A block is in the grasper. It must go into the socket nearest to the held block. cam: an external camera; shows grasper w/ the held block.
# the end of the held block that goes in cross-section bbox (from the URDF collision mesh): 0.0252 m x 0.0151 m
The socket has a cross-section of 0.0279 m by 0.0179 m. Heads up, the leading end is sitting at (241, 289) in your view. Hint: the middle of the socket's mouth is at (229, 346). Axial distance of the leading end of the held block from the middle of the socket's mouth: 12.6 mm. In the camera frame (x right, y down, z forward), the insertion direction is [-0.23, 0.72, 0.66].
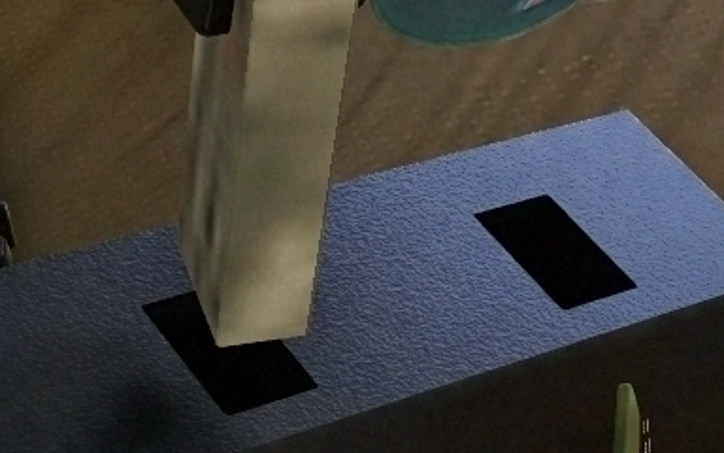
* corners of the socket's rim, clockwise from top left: (139, 305), (231, 280), (320, 387), (226, 416)
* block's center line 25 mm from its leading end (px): (254, 168)
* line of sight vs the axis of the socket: 48.3°
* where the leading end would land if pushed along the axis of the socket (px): (229, 346)

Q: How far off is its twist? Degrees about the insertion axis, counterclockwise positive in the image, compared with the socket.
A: -15.3

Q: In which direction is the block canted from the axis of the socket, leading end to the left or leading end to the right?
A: right

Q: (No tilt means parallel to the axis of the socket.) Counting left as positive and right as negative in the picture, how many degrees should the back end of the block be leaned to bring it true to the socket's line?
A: -4.4°

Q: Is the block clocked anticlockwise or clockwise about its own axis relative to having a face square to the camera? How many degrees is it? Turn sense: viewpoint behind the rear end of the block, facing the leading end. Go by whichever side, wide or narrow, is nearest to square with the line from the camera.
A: 20.1° anticlockwise

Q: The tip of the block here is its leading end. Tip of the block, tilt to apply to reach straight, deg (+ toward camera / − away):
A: 2.7°
